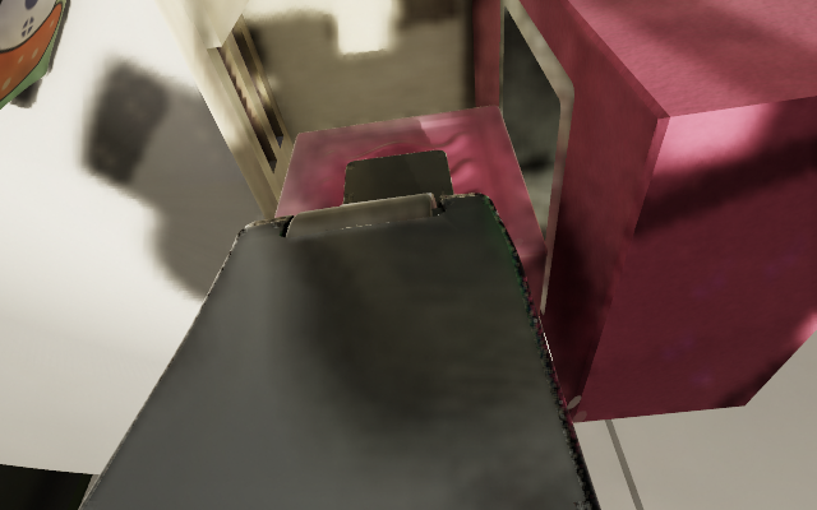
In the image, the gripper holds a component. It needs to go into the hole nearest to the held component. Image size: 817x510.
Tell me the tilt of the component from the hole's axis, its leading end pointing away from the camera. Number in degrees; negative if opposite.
-1
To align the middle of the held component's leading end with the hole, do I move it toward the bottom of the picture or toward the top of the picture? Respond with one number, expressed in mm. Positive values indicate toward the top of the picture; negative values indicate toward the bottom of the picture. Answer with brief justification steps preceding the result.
Leading end at (517, 247), hole at (522, 146)
Gap along the axis ≈ 6.2 mm
Pushed straight in, it lands at (541, 243)
Its miss has a component of 98.7 px toward the bottom of the picture
Scale that way ≈ 3.75 px/mm
Offset = 98.7 / 3.75 = 26.3 mm
=> 26.3
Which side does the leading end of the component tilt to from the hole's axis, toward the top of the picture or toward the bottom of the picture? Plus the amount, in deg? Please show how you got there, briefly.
Leading end at (517, 247)
10 mm back along its center line: (478, 251)
If it were straight, that would be at (479, 251)
The difference has a component of 0.5 px toward the top of the picture
At about 3.8 px/mm, that's 0.5 / 3.8 = 0.1 mm
Its tail end leans asin(0.1 / 10) = 1° that way, so its leading end points toward the bottom of the picture
=> Down, 1 degree
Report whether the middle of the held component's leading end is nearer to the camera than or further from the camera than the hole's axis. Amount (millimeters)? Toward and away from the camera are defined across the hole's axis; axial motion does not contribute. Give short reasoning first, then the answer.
Leading end at (517, 247), hole at (522, 146)
Gap along the axis ≈ 6.2 mm
Pushed straight in, it lands at (541, 243)
Its miss has a component of 8.9 px nearer to the camera
Scale that way ≈ 0.82 px/mm
Offset = 8.9 / 0.82 = 10.9 mm
=> Nearer, 10.9 mm
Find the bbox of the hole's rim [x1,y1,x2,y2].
[501, 3, 561, 288]
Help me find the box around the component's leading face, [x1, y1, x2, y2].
[499, 102, 553, 389]
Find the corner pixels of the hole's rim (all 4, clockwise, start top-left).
(504, 3), (561, 103), (539, 288), (501, 169)
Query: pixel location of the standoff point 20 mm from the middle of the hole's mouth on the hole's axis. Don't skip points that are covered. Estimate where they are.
(450, 157)
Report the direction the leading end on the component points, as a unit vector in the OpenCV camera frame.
[0.99, -0.11, -0.08]
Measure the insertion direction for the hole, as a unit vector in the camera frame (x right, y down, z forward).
[0.99, -0.13, -0.07]
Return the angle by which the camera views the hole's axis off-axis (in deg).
78 degrees
